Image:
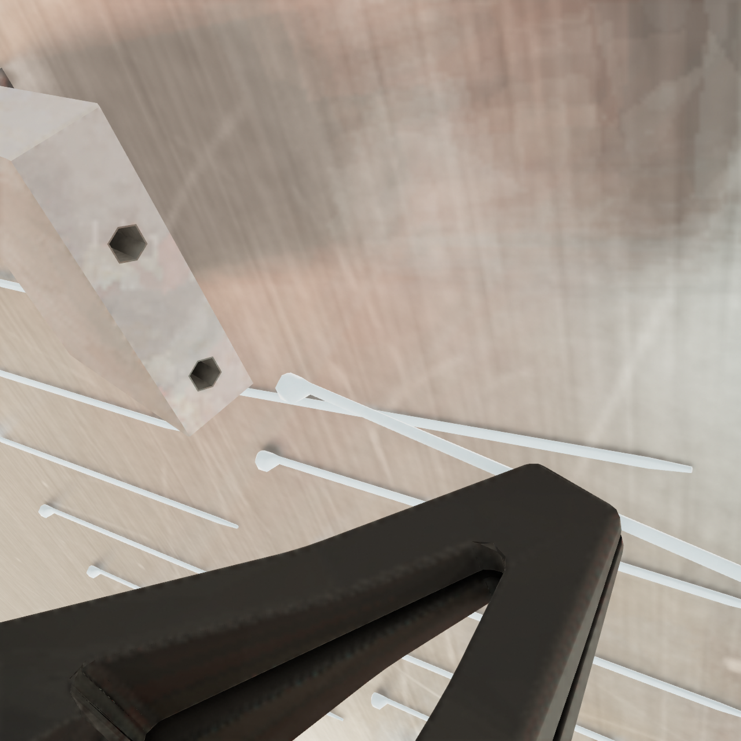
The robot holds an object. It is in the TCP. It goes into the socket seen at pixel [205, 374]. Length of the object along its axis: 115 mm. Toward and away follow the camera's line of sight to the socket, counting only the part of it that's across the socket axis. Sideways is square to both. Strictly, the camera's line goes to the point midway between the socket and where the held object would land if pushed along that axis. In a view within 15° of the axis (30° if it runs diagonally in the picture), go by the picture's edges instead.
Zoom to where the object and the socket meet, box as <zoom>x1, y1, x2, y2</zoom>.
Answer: <zoom>180, 290, 460, 570</zoom>
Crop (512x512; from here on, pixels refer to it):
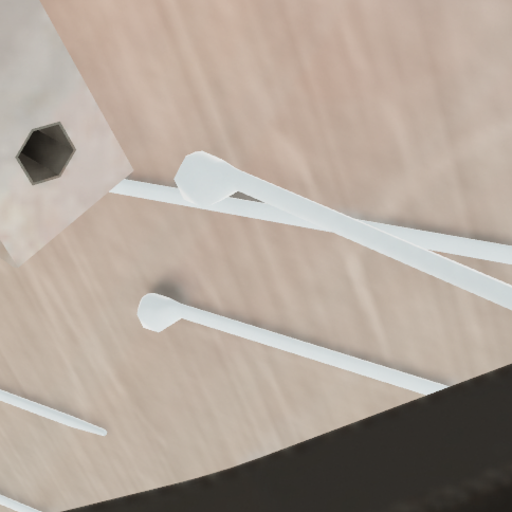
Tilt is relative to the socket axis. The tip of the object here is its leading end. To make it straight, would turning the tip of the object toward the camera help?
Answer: No
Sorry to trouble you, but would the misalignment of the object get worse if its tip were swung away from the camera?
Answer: No
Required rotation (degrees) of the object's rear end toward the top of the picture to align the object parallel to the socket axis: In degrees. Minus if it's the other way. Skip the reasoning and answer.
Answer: -3.3
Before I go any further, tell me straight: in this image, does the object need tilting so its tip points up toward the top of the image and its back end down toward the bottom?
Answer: Yes
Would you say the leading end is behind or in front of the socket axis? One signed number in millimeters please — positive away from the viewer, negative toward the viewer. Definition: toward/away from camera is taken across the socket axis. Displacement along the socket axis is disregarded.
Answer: +9.6
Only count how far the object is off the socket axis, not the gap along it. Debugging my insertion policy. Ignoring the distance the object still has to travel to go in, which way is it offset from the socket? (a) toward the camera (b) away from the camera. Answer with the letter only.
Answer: b
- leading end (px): (184, 171)
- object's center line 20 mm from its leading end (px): (346, 242)
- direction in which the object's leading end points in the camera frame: [-0.74, -0.29, 0.60]
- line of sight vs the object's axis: 47.6 degrees
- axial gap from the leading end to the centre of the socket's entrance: 6.6 mm
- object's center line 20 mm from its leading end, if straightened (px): (323, 244)
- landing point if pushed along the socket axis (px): (143, 150)
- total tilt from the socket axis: 7.6 degrees
